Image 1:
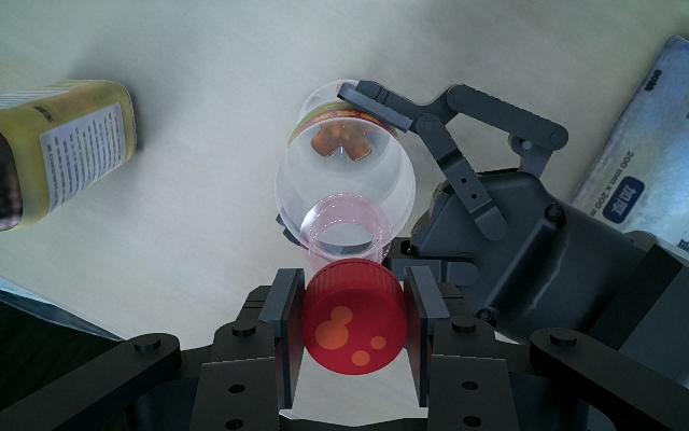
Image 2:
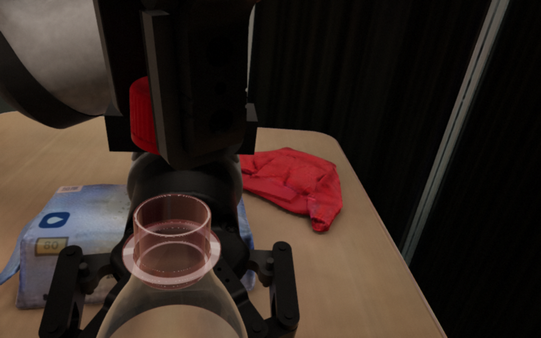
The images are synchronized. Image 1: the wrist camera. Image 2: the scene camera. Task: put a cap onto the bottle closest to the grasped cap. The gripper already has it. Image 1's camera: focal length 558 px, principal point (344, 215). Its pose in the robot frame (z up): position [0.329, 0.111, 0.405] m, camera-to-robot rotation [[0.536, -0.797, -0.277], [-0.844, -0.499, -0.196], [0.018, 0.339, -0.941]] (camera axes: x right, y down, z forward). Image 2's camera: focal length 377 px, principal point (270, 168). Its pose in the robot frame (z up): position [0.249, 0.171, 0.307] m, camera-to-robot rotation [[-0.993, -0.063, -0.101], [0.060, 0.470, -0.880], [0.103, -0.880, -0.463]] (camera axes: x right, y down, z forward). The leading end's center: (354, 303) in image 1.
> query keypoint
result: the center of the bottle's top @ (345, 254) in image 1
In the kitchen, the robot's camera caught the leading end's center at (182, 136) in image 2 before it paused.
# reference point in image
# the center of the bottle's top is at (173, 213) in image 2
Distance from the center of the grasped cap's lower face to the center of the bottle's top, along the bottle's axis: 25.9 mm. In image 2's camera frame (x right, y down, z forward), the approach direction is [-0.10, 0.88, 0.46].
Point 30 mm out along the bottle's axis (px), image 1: (347, 297)
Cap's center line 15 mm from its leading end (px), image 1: (355, 331)
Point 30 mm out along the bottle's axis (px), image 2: (171, 127)
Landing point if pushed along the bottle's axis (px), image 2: (182, 206)
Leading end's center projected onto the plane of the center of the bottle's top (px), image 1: (351, 265)

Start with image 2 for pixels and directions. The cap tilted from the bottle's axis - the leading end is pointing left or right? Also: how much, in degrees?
Left, 1°

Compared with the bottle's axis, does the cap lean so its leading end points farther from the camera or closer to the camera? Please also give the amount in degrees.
Farther, 1°

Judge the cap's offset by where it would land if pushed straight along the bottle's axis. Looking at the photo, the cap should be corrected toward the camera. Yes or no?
Yes

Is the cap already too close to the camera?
No

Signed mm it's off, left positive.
-3 mm

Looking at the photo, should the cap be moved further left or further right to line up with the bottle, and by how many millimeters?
Further left, 3 mm

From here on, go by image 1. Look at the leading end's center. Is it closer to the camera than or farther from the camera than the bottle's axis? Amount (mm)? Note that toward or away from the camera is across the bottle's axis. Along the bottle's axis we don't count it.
Farther, 4 mm
